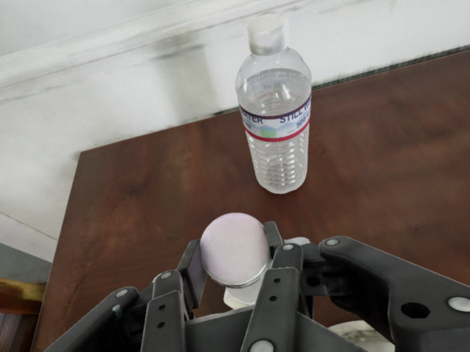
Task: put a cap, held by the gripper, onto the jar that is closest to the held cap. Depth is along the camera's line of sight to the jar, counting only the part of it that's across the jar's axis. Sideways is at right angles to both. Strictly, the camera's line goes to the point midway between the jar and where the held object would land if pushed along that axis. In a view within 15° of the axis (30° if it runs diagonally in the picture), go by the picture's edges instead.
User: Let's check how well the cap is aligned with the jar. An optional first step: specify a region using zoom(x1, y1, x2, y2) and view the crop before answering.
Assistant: zoom(170, 180, 300, 310)
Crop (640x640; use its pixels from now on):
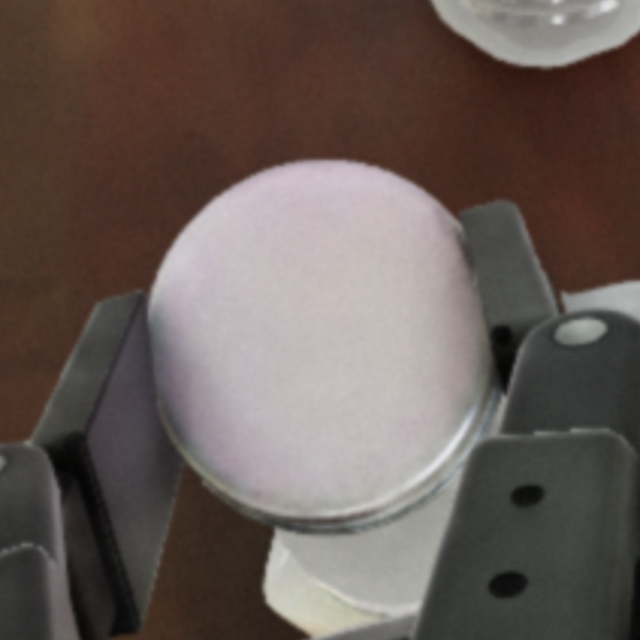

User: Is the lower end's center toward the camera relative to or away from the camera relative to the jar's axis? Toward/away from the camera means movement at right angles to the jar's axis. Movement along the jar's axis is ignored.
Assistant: away

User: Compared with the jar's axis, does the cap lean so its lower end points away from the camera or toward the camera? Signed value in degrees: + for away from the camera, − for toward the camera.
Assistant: 7

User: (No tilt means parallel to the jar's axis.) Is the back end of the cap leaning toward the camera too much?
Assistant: Yes

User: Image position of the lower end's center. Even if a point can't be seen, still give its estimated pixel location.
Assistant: x=329, y=346

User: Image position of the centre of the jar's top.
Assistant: x=393, y=453

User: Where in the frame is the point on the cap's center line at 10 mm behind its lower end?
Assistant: x=315, y=328

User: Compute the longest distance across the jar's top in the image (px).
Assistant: 288 px

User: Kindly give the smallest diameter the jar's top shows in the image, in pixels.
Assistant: 272 px

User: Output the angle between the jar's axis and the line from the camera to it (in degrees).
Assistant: 17 degrees

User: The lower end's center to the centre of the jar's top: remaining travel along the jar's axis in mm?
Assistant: 26.4 mm

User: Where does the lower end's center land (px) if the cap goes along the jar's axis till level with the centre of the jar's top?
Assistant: x=364, y=407
